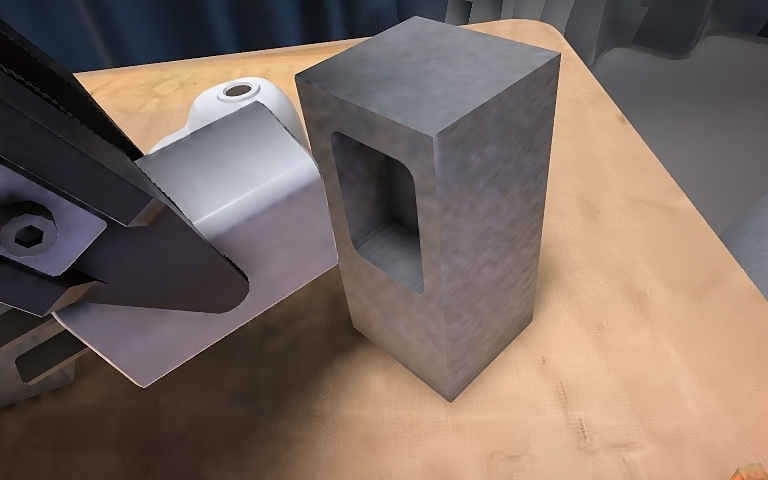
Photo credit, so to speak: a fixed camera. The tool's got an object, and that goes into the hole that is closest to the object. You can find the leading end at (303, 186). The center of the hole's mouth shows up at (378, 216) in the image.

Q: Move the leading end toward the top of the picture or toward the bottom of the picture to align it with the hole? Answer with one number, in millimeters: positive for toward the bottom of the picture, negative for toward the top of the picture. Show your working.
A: Leading end at (303, 186), hole at (378, 216)
Gap along the axis ≈ 12.4 mm
Pushed straight in, it lands at (347, 159)
Its miss has a component of 64.6 px toward the top of the picture
Scale that way ≈ 4.54 px/mm
Offset = 64.6 / 4.54 = 14.2 mm
Answer: 14.2
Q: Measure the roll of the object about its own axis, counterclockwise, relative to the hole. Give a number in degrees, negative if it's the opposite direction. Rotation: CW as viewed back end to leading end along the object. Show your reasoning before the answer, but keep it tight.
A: Across its leading end, its midline runs from (274, 153) to (334, 222)
Matched to the hole, that would run from (278, 163) to (332, 212)
So it's rolled about 14° clockwise
Answer: -14
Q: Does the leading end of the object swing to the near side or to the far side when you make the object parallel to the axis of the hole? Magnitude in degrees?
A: far side, 10 degrees
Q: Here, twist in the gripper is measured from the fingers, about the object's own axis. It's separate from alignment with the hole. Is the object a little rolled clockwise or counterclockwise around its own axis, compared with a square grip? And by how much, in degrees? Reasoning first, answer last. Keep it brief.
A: Across its leading end, its midline runs from (274, 153) to (334, 222)
Square in the fingers, that would run from (277, 162) to (332, 213)
So it's rolled about 13° clockwise
Answer: clockwise, 13 degrees
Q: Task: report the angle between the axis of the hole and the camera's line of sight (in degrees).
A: 62 degrees
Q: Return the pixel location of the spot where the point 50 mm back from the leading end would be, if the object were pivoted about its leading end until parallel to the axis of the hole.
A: (65, 331)
